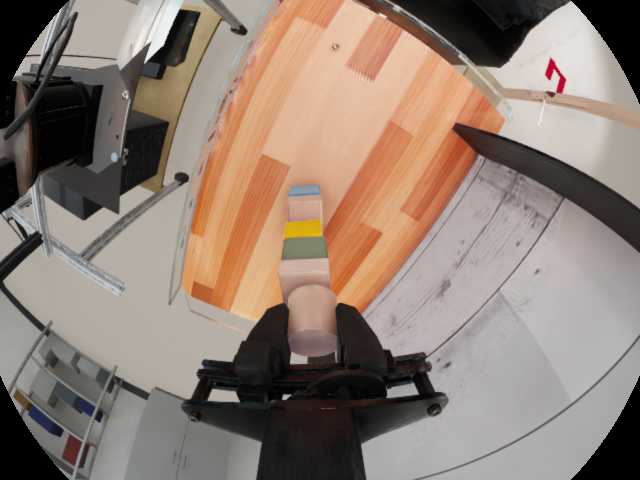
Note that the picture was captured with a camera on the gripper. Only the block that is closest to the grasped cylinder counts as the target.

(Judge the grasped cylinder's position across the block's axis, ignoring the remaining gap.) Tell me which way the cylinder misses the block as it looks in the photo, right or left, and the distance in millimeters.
Right, 4.3 millimeters
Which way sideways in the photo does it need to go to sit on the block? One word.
left
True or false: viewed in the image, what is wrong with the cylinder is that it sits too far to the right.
True
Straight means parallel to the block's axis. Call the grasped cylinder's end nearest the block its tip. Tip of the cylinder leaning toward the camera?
Yes
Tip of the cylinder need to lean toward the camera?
No
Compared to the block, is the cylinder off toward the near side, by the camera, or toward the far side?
Toward the far side, 2.9 mm.
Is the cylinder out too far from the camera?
Yes
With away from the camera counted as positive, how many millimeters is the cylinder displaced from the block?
2.9 mm
